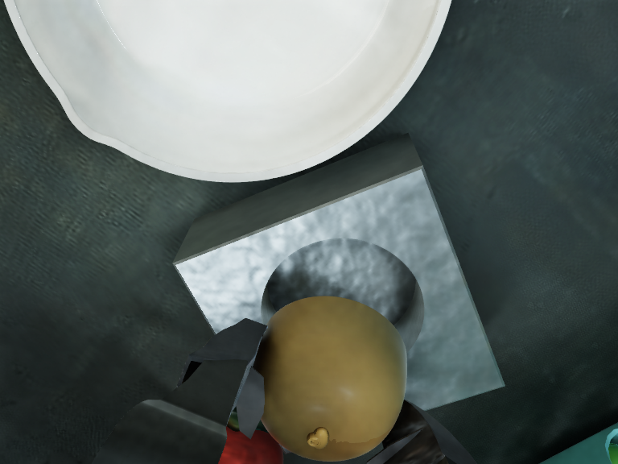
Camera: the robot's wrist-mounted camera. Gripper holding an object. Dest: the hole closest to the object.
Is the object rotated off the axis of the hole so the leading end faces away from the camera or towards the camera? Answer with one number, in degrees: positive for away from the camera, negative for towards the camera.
-10
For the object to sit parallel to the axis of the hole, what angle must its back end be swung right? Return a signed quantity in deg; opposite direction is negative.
6
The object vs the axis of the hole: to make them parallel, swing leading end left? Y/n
yes
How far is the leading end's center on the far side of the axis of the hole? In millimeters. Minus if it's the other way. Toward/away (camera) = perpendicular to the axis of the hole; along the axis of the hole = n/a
10
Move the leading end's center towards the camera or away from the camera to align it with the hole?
towards
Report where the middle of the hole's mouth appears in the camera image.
x=341, y=313
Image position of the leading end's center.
x=331, y=351
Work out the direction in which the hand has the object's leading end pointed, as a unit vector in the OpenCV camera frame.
[0.13, -0.56, 0.82]
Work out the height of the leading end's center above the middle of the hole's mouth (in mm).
7
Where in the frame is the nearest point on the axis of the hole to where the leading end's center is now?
x=341, y=325
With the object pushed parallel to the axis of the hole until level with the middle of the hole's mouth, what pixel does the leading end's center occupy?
x=331, y=339
